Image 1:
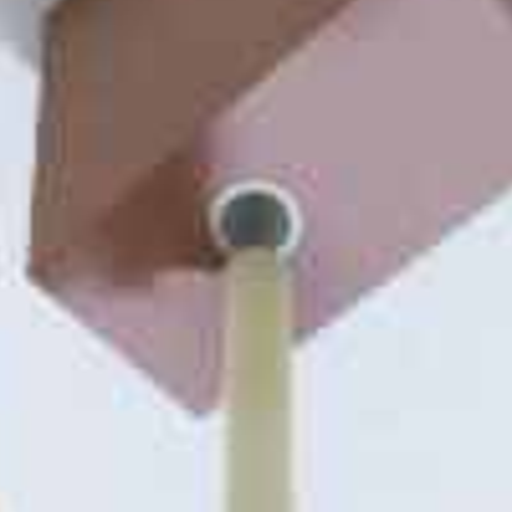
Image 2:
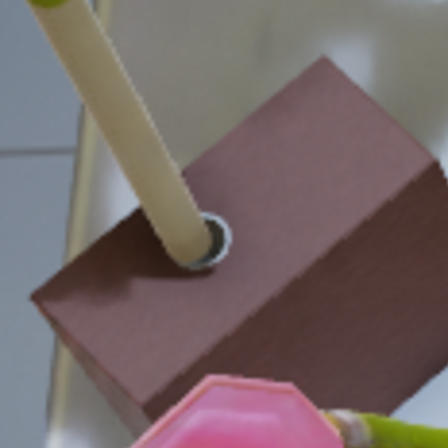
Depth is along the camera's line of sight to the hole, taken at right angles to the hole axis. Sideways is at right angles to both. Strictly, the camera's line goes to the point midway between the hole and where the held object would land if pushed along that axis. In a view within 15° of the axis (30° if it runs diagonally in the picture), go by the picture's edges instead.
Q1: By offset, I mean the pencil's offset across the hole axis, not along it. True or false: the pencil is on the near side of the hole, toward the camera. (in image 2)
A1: True
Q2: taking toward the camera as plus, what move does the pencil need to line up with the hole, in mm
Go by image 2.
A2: -3 mm
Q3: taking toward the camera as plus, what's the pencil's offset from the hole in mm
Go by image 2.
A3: +3 mm
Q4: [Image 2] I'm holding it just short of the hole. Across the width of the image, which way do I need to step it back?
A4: To the right.
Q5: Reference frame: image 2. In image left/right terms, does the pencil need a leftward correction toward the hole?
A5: No
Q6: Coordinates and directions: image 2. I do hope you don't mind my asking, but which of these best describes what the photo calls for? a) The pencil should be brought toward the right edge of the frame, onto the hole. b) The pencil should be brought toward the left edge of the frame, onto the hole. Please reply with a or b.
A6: a
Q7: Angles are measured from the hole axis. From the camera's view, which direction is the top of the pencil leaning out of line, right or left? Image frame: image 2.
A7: Right
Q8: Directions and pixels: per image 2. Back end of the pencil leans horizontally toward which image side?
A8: Right
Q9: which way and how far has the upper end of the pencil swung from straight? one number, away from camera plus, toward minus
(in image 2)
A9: +3°
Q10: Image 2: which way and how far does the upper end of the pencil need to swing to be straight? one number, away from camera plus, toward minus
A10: -3°
